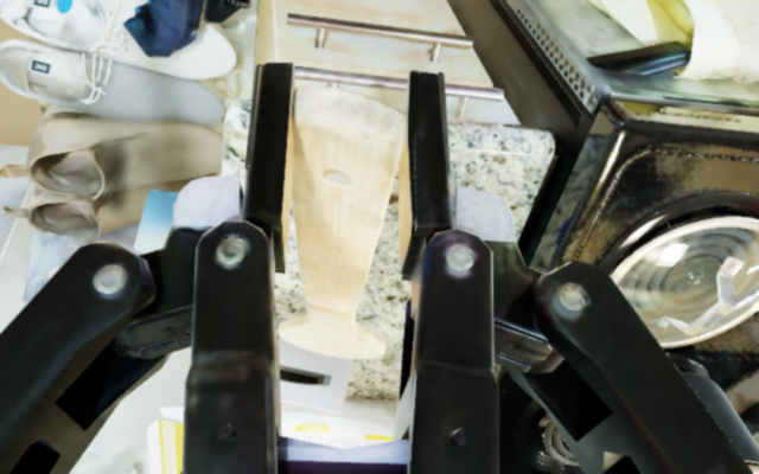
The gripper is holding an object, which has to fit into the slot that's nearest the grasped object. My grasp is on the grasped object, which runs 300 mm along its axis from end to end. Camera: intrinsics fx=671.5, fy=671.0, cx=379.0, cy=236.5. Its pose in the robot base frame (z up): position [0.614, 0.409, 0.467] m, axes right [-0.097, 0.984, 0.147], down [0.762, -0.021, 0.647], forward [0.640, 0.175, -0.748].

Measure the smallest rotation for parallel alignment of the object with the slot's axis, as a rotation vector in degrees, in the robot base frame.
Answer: [-5, 3, -8]
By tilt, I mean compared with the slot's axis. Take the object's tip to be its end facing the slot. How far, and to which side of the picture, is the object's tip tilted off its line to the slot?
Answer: 10° to the right
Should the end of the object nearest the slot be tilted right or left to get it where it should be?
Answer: left
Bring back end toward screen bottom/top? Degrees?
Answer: Toward screen bottom, 3°
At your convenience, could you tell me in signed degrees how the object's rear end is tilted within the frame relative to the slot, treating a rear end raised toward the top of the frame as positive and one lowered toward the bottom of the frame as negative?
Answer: +3°
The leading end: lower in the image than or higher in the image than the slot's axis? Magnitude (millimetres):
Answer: 0 mm
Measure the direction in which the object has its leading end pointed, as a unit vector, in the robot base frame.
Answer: [0.85, 0.07, -0.52]
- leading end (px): (330,352)
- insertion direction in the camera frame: [-0.25, 0.26, 0.93]
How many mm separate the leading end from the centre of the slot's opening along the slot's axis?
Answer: Unclear when looking along the axis: roughly 183 to 247 mm. A side view would help.
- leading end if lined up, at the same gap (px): (332,351)
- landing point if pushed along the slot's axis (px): (287,375)
